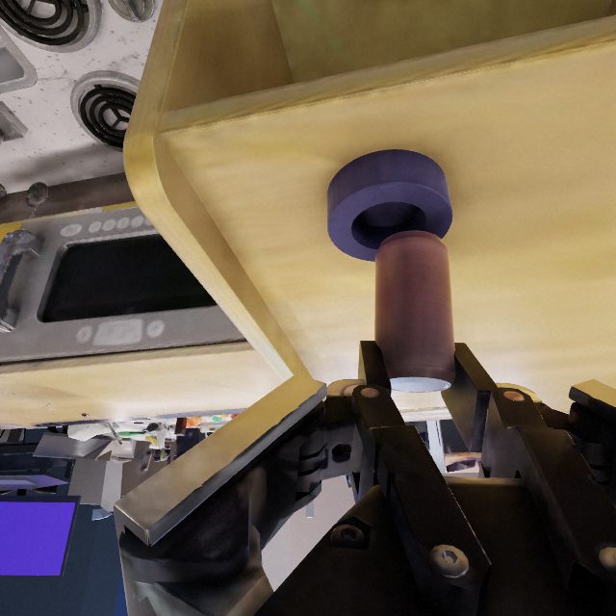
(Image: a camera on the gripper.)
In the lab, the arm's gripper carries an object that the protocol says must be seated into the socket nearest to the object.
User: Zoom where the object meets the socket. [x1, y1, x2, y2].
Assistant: [190, 140, 520, 470]
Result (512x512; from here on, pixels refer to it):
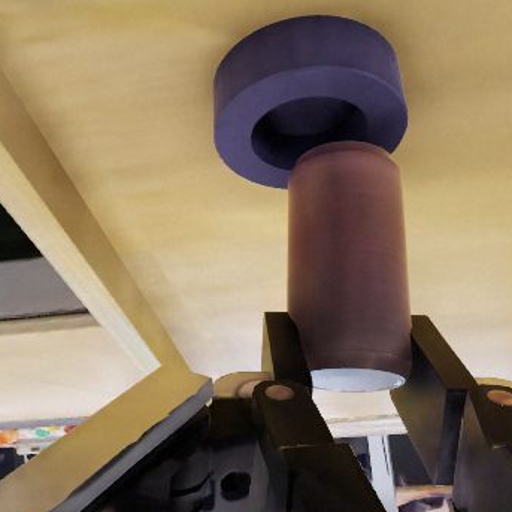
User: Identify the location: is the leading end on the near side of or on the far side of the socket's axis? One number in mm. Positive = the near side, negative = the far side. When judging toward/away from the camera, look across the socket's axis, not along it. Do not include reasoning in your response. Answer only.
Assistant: -8.5
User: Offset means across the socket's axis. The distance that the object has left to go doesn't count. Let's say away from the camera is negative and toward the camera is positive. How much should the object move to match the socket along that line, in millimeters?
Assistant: +8.5 mm
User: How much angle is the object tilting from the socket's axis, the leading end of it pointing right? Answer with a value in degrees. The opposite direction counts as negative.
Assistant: 5
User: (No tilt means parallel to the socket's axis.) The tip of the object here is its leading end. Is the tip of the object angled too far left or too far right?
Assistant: Too far right
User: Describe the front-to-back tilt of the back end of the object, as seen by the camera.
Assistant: Leaning away from the camera
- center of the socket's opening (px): [309, 136]
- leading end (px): [343, 166]
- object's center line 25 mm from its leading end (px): [346, 259]
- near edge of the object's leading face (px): [341, 139]
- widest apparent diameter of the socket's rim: 120 px
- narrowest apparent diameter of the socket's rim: 73 px
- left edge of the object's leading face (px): [293, 169]
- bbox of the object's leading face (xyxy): [293, 139, 395, 190]
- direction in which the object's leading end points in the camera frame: [0.06, -0.92, 0.38]
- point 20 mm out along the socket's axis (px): [316, 205]
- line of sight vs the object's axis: 60°
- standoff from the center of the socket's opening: 4.2 mm
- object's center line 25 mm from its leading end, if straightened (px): [355, 254]
